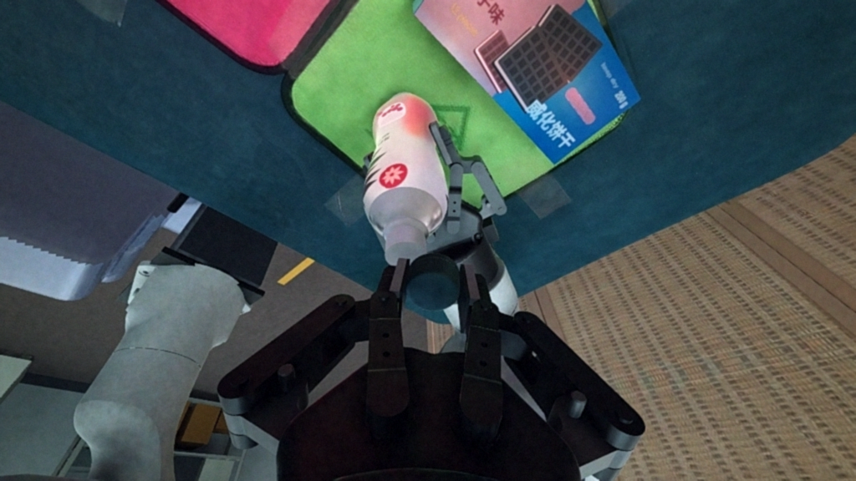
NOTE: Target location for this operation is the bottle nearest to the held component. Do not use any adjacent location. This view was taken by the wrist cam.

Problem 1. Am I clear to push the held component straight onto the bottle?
No. Swing the held component's rear end 5 degrees to the right and 14 degrees further from the camera, pivoting on its leading end. Move the held component 17.2 mm to the left and 1.0 mm nearer to the camera. Then push it straight on.
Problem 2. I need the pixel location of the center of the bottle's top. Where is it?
[405, 256]
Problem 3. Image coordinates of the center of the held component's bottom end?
[433, 273]
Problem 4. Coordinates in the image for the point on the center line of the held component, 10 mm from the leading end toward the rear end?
[433, 284]
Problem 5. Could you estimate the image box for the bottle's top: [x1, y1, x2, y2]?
[384, 242, 426, 269]
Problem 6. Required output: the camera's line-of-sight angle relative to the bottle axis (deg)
49
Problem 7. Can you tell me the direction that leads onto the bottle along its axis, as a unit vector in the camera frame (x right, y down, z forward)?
[-0.05, -0.72, 0.69]
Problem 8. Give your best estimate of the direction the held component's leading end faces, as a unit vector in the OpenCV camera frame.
[0.04, -0.54, 0.84]
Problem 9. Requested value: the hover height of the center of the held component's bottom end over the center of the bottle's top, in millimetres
14.1
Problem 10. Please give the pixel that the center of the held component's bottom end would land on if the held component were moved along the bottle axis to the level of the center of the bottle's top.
[432, 256]
